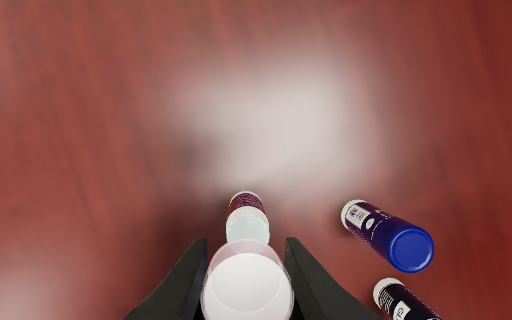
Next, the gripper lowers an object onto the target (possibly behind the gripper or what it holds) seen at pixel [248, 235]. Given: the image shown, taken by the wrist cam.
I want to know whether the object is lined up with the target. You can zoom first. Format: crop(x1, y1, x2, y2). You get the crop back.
crop(140, 140, 320, 320)
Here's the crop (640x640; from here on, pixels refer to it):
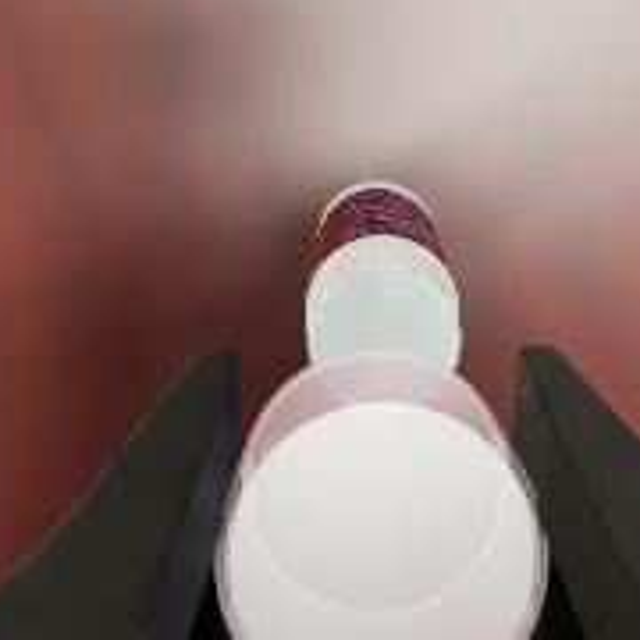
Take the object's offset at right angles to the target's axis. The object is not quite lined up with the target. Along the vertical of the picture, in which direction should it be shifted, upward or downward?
Downward
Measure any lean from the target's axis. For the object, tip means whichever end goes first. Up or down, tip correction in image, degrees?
Up 6°
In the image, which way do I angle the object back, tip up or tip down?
Tip up
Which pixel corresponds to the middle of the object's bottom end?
(376, 483)
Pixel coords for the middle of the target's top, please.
(384, 340)
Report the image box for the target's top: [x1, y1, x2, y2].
[307, 264, 460, 416]
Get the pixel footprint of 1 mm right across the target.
6.8
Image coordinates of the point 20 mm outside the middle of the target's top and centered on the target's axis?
(387, 377)
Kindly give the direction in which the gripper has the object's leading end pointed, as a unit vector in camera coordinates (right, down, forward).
[-0.05, 0.06, 1.00]
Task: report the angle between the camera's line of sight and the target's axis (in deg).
14°
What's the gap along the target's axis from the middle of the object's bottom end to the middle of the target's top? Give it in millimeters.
Unclear when looking along the axis: about 59 to 80 mm. A look from the side would help.
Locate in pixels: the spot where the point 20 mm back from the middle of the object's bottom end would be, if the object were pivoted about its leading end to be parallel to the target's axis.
(379, 572)
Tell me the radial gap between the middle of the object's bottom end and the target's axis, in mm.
5.1 mm
